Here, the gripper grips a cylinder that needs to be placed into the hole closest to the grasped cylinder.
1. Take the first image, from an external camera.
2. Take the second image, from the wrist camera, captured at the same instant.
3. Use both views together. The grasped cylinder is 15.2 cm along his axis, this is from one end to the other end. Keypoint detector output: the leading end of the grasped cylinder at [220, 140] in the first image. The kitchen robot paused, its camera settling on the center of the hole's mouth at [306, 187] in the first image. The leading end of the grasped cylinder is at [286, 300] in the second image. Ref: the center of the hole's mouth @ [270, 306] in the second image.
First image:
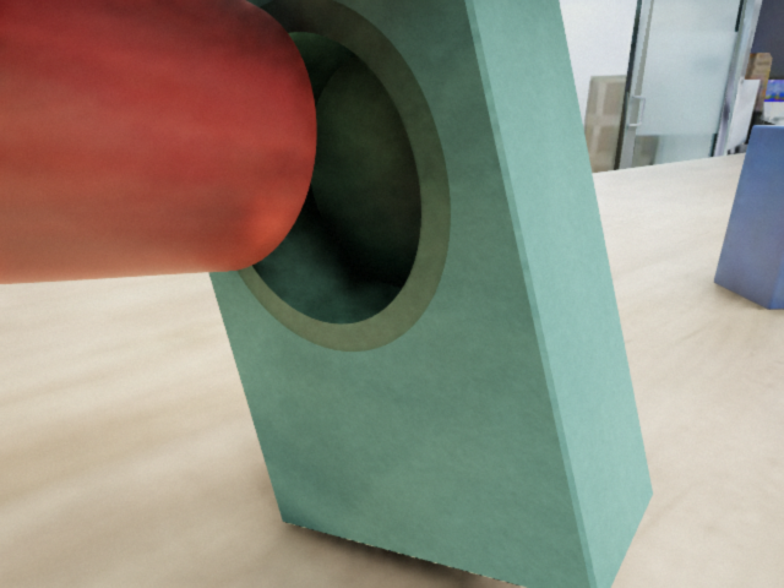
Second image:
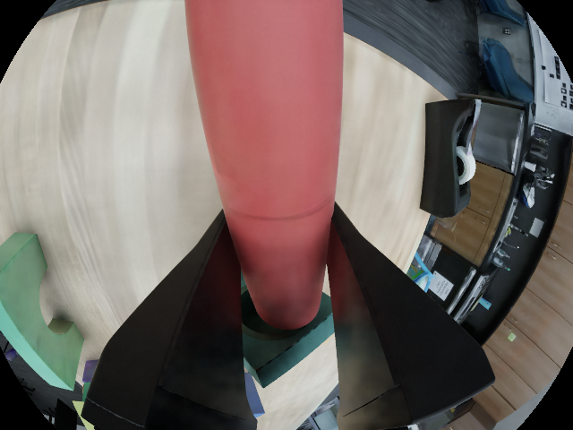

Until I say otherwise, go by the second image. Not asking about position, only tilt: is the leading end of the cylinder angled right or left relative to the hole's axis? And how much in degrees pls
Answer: 1° right

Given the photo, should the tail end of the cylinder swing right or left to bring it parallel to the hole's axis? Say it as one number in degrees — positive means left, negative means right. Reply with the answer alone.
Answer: -1
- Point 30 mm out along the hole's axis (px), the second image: [264, 270]
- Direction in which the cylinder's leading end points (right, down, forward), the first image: [0.52, -0.07, 0.85]

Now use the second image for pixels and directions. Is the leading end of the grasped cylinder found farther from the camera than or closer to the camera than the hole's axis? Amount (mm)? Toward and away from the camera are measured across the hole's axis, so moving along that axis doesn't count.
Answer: 4.4 mm closer

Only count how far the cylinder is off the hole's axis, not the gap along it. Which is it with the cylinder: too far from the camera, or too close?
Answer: Too close to the camera, 4.4 mm.
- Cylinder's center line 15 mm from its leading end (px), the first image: [125, 119]
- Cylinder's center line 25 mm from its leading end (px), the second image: [284, 277]

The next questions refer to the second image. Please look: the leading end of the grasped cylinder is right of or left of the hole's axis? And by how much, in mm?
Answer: 10.5 mm right
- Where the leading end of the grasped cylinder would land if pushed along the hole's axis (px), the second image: [287, 309]

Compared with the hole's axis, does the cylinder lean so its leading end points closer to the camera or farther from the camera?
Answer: Farther

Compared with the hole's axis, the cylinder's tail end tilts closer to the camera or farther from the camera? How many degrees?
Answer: 13° closer
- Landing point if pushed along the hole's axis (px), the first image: [265, 137]
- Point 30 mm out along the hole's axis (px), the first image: [115, 218]
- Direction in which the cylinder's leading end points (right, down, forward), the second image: [0.04, 0.77, 0.64]
